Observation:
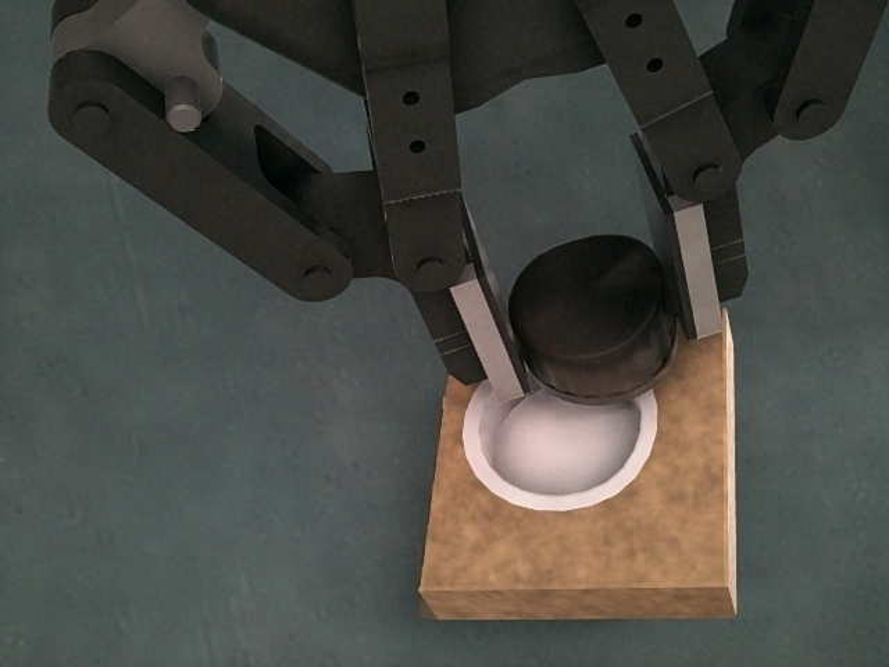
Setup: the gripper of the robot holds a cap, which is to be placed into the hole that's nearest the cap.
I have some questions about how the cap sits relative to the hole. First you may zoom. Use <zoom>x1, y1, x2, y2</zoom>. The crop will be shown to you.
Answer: <zoom>380, 170, 830, 620</zoom>
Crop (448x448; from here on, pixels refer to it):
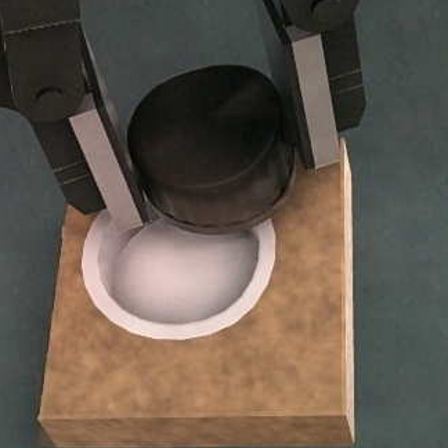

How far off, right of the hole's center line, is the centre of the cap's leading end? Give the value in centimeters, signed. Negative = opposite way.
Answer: +1.3

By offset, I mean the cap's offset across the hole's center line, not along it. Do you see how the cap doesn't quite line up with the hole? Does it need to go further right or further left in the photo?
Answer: It needs to go further left.

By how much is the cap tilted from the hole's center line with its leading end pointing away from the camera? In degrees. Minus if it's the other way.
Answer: +1

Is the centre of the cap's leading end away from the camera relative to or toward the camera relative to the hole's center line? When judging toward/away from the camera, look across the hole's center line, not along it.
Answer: away

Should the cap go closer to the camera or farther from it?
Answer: Closer

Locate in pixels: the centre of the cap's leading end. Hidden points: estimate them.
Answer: [220, 169]

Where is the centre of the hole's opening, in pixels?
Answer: [179, 250]

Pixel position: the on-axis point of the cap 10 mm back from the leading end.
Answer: [211, 141]

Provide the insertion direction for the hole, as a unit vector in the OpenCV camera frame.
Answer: [0.28, 0.57, 0.78]

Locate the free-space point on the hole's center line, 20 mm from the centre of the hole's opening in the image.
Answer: [156, 194]

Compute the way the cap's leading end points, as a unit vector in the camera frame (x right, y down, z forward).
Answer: [0.27, 0.55, 0.79]

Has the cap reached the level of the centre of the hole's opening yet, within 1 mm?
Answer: no

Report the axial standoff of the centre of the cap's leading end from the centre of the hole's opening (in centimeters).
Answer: 0.5

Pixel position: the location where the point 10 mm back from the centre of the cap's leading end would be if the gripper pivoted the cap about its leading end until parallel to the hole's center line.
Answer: [211, 140]

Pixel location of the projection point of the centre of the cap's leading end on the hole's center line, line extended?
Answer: [173, 237]

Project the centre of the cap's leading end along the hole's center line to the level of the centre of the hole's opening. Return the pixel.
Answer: [225, 183]
